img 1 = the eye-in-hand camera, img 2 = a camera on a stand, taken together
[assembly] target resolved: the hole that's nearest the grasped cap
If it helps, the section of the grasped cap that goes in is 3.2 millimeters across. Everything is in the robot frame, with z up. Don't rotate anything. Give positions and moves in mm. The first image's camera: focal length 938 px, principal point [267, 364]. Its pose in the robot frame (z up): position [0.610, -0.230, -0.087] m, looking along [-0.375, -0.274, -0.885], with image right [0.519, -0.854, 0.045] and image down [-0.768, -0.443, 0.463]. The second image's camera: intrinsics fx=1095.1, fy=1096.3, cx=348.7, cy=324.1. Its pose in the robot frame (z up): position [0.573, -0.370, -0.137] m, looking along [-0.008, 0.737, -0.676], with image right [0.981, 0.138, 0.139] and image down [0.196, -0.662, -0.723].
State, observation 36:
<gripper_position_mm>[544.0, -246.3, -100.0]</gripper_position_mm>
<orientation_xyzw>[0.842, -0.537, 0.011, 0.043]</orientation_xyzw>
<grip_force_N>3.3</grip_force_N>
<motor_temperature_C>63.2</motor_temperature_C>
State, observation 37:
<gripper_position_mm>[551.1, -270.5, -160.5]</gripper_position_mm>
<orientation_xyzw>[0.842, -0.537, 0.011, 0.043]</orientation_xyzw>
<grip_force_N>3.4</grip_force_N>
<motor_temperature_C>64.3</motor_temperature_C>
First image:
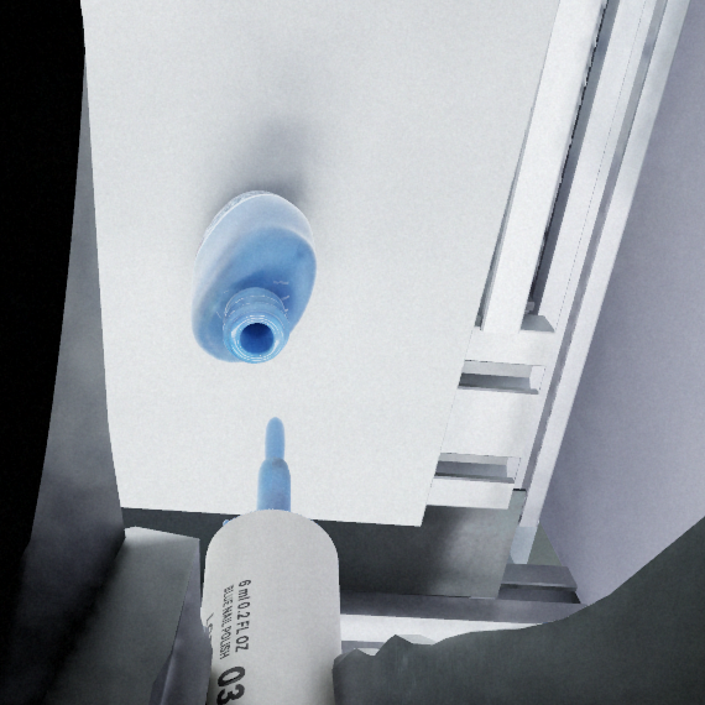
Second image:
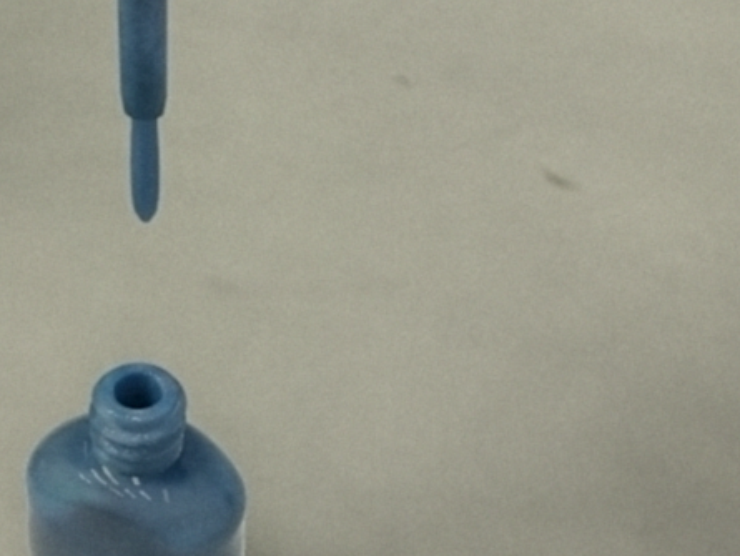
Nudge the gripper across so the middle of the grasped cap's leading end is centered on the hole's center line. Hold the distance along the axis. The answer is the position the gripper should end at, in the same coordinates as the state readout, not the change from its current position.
[550.1, -268.9, -160.5]
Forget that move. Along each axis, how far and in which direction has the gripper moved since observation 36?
[7.1, -24.2, -60.5]
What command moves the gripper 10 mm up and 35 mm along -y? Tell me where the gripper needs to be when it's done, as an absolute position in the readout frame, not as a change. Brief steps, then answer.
Now at [551.1, -270.5, -160.5]
Move by [0.0, -35.0, 10.0]
x: 551.1 + 0.0 = 551.1
y: -270.5 - 35.0 = -305.5
z: -160.5 + 10.0 = -150.5
So: [551.1, -305.5, -150.5]
